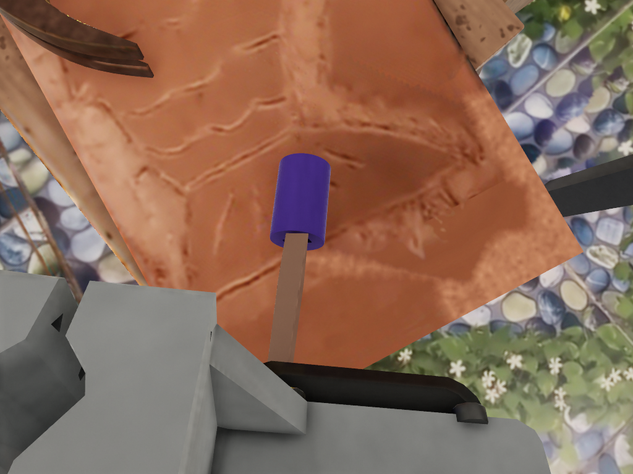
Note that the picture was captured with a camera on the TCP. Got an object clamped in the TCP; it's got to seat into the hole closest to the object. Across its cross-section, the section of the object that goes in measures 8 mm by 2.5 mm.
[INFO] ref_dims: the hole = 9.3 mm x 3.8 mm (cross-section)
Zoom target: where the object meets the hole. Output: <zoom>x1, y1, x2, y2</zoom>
<zoom>210, 180, 350, 320</zoom>
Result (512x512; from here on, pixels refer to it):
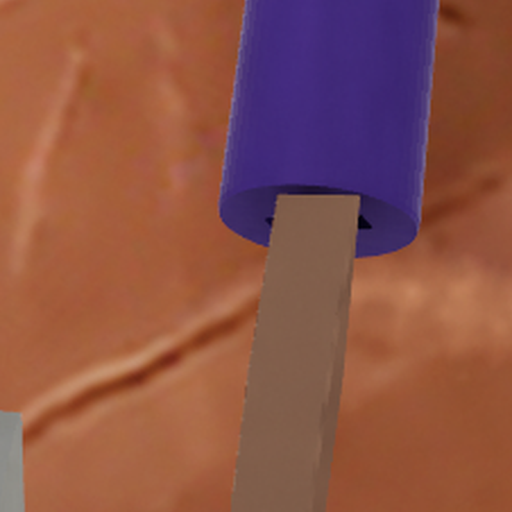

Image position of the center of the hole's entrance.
(318, 223)

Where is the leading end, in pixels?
(318, 195)

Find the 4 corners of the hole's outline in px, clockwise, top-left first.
(262, 218), (359, 213), (374, 228), (279, 233)

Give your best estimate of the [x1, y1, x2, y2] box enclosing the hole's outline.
[262, 213, 374, 233]

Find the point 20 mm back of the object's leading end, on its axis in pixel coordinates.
(287, 433)

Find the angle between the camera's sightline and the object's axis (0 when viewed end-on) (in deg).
78 deg

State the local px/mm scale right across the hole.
11.2

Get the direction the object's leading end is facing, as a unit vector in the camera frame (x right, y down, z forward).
[0.12, -0.97, 0.20]

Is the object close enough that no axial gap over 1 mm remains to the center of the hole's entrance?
yes

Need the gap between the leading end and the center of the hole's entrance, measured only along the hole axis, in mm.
0.7 mm

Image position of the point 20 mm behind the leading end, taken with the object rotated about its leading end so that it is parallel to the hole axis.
(292, 427)

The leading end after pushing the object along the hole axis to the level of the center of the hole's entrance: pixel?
(319, 188)

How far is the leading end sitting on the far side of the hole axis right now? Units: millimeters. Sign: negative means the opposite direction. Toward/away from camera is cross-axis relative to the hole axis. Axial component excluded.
-8.3

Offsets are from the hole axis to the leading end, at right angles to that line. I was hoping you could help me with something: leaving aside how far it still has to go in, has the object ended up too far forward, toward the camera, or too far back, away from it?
forward

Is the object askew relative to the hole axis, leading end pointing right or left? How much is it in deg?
right, 1 deg

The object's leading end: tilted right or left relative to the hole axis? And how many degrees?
right, 1 deg

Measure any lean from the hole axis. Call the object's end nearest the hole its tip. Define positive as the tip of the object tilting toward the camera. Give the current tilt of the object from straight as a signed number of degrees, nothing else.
10

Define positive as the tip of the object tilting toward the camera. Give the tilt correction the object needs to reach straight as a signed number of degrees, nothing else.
-10

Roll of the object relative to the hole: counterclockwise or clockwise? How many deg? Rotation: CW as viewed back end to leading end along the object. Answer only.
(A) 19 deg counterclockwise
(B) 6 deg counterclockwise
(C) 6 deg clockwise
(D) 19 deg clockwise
B
